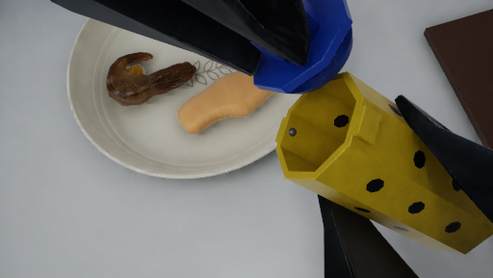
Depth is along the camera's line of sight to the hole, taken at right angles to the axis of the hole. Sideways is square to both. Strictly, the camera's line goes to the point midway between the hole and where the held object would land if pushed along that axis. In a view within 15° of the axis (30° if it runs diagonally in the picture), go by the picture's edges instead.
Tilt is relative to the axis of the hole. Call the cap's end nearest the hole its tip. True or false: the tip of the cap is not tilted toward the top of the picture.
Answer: True
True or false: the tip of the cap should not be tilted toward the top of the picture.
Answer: False
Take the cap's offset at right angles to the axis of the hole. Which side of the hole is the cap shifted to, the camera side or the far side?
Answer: The far side, 14 mm.
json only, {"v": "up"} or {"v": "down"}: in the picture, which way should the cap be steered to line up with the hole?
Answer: {"v": "down"}
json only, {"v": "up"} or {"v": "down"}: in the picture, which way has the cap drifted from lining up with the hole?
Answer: {"v": "up"}
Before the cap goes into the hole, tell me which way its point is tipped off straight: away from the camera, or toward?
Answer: Away
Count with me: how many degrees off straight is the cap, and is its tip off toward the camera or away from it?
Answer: 4 degrees, away from the camera.
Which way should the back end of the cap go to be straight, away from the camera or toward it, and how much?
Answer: Away from the camera, 4 degrees.
